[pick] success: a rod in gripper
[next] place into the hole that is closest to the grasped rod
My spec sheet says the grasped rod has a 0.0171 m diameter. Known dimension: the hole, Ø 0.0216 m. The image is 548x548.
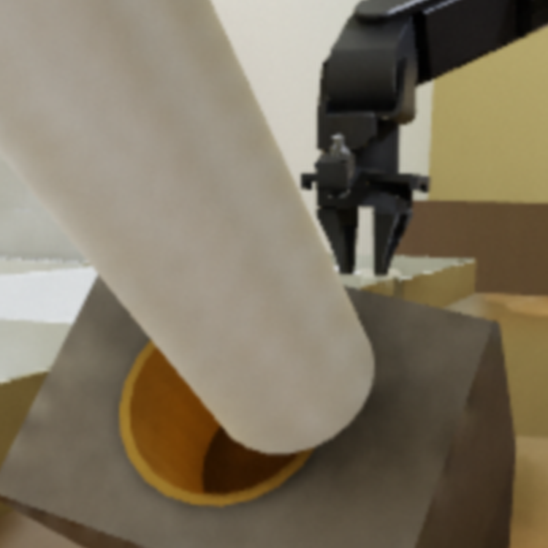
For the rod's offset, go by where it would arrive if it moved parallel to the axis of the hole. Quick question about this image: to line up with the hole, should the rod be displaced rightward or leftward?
It should be displaced leftward.
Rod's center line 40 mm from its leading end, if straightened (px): x=135, y=127
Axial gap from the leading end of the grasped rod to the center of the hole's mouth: 4.9 mm
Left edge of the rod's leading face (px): x=212, y=386
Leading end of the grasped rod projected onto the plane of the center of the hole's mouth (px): x=303, y=395
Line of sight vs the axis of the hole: 29°
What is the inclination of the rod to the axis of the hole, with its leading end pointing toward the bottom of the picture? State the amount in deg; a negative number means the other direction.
6
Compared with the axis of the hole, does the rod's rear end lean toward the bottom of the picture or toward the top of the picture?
Up
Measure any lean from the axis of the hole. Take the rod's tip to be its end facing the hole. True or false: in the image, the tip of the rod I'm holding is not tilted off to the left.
True
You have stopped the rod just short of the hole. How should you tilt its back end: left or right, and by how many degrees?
Right, 4°
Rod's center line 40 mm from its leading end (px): x=107, y=81
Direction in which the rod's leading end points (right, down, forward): [0.26, 0.49, 0.83]
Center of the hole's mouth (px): x=224, y=397
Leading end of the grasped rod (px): x=291, y=376
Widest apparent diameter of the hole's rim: 204 px
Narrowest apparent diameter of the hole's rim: 176 px
